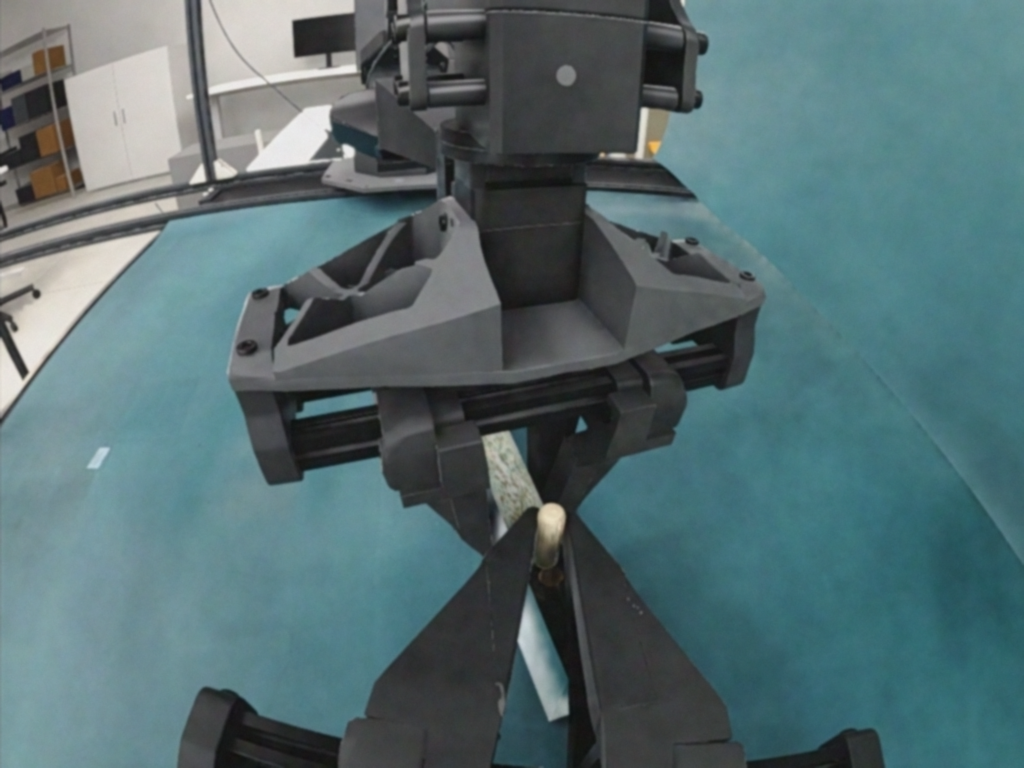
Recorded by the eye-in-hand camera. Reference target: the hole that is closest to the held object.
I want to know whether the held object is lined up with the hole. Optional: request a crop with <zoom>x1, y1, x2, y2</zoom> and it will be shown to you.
<zoom>460, 490, 600, 630</zoom>
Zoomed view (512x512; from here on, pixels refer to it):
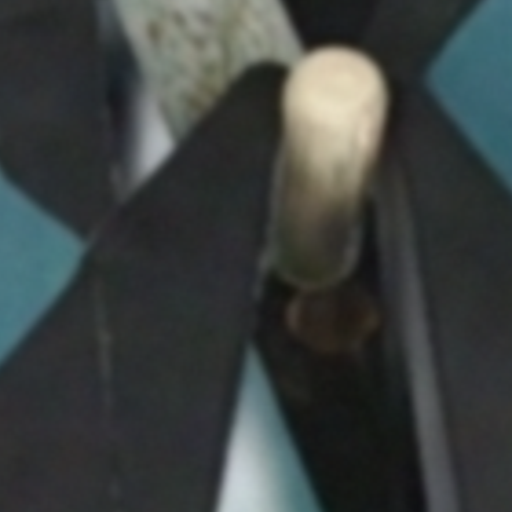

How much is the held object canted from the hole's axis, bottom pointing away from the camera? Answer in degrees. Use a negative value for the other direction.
-6

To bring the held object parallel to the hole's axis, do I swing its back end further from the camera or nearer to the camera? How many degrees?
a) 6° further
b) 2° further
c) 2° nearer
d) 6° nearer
d

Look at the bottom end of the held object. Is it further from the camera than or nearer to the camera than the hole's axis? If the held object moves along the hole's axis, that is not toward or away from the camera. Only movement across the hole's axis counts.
further

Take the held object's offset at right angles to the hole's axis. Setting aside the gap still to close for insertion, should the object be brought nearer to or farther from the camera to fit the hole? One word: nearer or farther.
nearer

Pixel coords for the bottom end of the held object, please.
(309, 262)

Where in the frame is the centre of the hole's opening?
(333, 311)

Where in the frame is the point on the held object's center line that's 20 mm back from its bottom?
(332, 114)

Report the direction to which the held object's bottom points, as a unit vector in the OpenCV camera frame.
[-0.05, 0.83, 0.55]

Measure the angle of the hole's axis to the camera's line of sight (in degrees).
30°

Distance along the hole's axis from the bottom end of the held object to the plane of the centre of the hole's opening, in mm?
1 mm

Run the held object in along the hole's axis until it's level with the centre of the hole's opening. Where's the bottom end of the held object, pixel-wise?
(307, 270)

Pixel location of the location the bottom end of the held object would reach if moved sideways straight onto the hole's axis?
(335, 303)
